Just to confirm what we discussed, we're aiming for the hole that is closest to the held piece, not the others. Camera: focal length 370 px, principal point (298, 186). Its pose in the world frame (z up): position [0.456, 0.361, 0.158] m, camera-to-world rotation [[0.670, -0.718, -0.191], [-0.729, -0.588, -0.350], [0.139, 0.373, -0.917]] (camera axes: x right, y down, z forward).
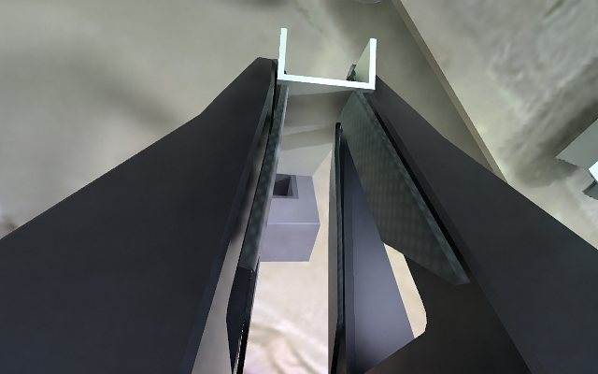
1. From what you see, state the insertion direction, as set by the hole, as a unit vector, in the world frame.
[-0.72, -0.54, -0.44]
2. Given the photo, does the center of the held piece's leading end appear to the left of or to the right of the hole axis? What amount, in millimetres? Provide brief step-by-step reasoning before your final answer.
Leading end at (291, 162), hole at (269, 184)
Gap along the axis ≈ 19.2 mm
Pushed straight in, it lands at (284, 196)
Its miss has a component of 17.0 px right
Scale that way ≈ 2.48 px/mm
Offset = 17.0 / 2.48 = 6.9 mm
Final answer: right, 6.9 mm
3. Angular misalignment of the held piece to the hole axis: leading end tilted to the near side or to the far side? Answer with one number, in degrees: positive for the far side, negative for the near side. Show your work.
If it were straight, the held piece would be seen about 47° from end-on
It's seen about 14° from end-on
Its tail end leans 47 - 14 = 33° to the near side, so its leading end points to the far side
Final answer: 33
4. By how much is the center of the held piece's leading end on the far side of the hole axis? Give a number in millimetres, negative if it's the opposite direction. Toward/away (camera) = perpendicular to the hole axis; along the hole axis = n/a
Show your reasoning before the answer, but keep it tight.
Leading end at (291, 162), hole at (269, 184)
Gap along the axis ≈ 19.2 mm
Pushed straight in, it lands at (284, 196)
Its miss has a component of 9.7 px to the near side
Scale that way ≈ 1.84 px/mm
Offset = 9.7 / 1.84 = 5.3 mm
Final answer: -5.3
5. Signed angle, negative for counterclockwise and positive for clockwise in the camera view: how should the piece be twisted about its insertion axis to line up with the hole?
-5°
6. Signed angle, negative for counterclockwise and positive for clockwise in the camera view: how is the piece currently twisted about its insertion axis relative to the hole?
5°
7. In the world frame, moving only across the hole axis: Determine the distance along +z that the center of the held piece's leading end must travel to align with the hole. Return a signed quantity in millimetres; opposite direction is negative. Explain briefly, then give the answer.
Move right ≈ -6.9 mm, along [0.54, -0.83, 0.14]
Move to the far side ≈ 5.3 mm, along [0.44, 0.13, -0.89]
z: -6.9 × 0.14 + 5.3 × -0.89 = -5.7 mm
Final answer: -5.7
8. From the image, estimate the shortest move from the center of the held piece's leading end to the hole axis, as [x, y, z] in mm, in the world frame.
[-1.4, 6.4, -5.6]
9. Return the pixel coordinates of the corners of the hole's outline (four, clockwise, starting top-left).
(246, 173), (290, 175), (293, 196), (246, 195)
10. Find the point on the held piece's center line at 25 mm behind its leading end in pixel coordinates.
(297, 143)
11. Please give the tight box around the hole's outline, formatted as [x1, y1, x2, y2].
[246, 173, 293, 196]
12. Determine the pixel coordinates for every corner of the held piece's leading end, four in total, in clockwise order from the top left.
(269, 148), (313, 152), (312, 176), (268, 172)
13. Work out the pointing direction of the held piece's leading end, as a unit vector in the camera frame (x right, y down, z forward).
[-0.10, 0.16, 0.98]
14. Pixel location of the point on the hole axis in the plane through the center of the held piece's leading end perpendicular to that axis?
(274, 149)
